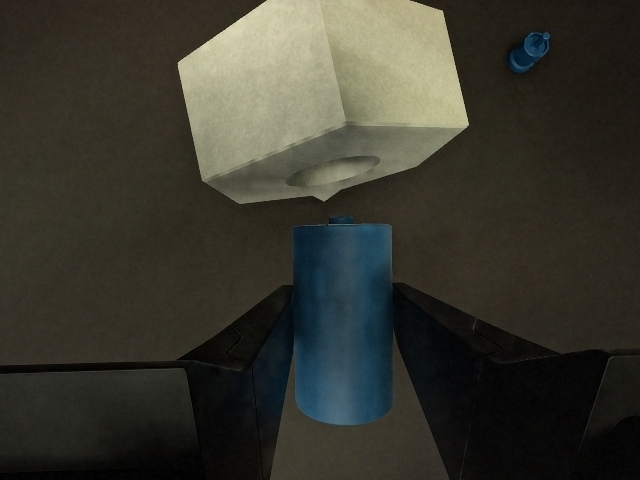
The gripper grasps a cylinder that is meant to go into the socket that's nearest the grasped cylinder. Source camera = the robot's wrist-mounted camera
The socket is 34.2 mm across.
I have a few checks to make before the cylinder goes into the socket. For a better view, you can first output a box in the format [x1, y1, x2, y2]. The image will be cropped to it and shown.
[160, 120, 510, 470]
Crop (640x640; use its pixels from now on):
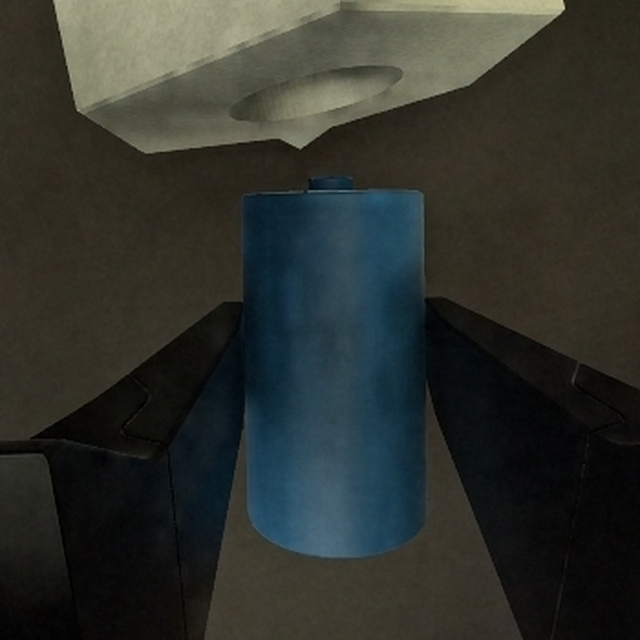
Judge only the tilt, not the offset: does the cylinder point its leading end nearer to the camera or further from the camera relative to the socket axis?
Nearer
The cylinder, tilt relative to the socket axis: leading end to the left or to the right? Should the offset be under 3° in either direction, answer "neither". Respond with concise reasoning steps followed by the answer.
Leading end at x=330, y=177
50 mm back along its center line: x=336, y=448
If it were straight, that would be at x=389, y=446
The difference has a component of 53.3 px to the left
At about 5.47 px/mm, that's 53.3 / 5.47 = 9.7 mm
Its rear end leans asin(9.7 / 50) = 11° that way, so its leading end points to the right
So: Right
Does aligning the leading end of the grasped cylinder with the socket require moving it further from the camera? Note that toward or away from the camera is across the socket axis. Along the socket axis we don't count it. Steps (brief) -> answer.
Leading end at x=330, y=177, socket at x=315, y=96
Gap along the axis ≈ 16.3 mm
Pushed straight in, it lands at x=311, y=90
Its miss has a component of 6.9 px nearer to the camera
Scale that way ≈ 1.17 px/mm
Offset = 6.9 / 1.17 = 5.9 mm
So: Yes
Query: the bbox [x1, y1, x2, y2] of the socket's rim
[228, 65, 403, 121]
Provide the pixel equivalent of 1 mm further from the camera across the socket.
1.1
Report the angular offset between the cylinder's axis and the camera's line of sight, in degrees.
87
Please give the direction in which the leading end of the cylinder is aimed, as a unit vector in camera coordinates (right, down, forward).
[-0.02, -1.00, -0.02]
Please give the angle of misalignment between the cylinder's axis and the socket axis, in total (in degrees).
11
